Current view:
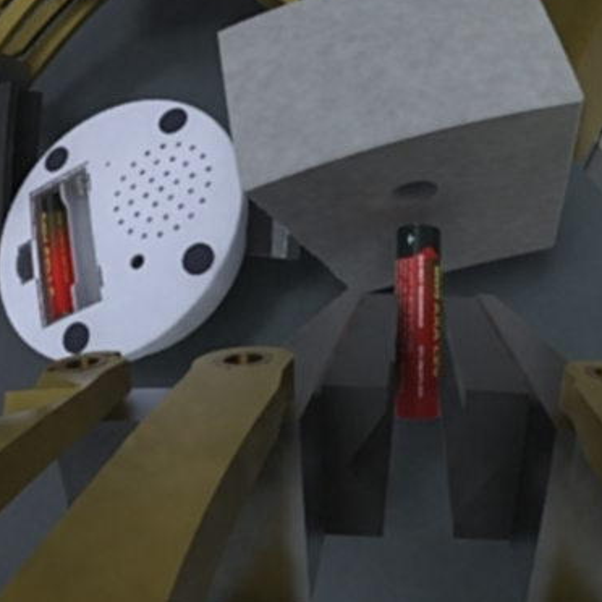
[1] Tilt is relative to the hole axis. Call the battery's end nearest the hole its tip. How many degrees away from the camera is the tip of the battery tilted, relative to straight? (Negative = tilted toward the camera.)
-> -9.1°

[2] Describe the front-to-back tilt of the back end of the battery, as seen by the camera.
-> Leaning away from the camera

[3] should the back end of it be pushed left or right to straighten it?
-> right

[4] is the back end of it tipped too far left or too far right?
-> left

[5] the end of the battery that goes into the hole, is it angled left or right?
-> right

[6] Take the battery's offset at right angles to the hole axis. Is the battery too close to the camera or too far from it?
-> Too far

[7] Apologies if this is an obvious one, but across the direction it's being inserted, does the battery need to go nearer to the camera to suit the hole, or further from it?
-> nearer
